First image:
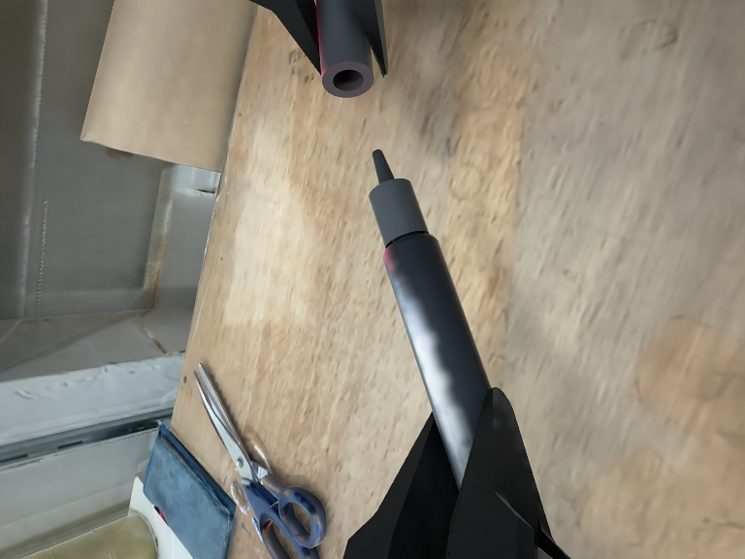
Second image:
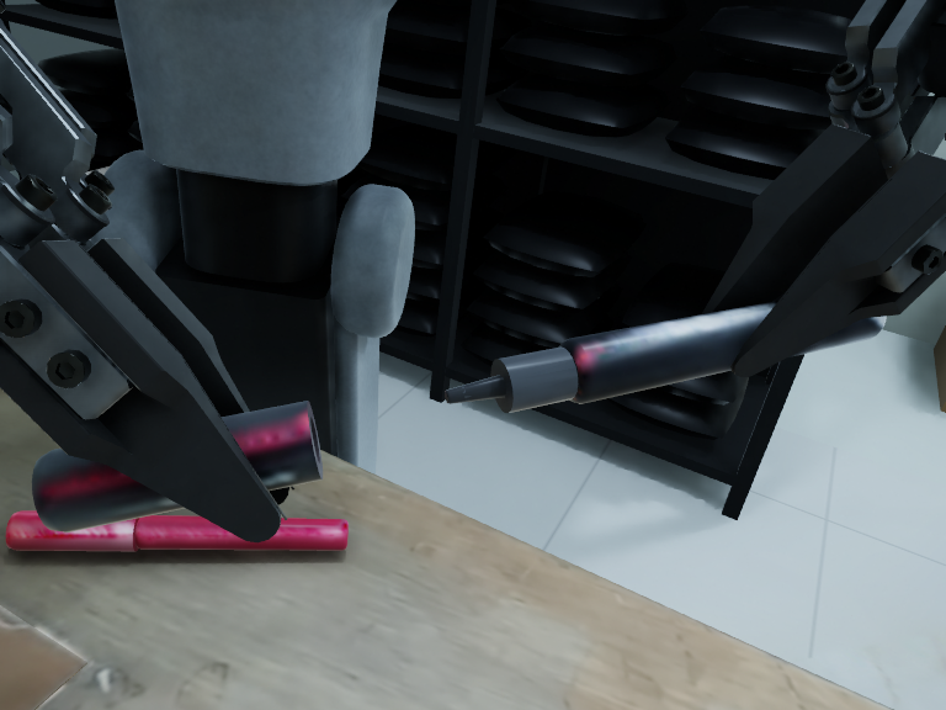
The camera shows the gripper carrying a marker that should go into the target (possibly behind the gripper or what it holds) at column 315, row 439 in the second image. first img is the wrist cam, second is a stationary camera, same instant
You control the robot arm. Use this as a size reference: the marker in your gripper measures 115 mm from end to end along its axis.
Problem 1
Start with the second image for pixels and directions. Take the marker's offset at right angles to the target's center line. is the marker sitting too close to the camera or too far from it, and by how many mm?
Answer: too far from the camera, 6 mm

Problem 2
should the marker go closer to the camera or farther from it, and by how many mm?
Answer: closer to the camera, 6 mm

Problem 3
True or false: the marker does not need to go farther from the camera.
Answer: True

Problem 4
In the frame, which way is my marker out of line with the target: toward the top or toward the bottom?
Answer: top

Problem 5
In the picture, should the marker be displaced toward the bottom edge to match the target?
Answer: Yes

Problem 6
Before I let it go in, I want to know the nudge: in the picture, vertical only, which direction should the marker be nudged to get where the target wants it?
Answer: Down

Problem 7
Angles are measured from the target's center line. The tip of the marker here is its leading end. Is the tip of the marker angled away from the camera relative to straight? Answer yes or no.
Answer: no

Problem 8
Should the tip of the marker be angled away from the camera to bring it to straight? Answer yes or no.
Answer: yes
